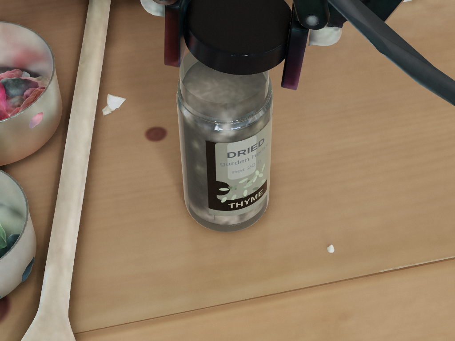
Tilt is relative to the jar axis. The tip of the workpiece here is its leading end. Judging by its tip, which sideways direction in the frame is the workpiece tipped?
Left

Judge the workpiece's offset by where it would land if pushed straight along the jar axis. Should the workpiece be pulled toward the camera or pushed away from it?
pulled

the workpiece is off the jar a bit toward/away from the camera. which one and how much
away, 12.9 mm

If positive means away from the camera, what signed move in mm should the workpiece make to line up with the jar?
-12.9 mm

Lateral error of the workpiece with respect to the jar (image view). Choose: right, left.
Right

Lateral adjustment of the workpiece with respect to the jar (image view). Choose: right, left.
Left

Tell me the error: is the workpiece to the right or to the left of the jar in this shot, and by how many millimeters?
To the right, 5.6 millimeters
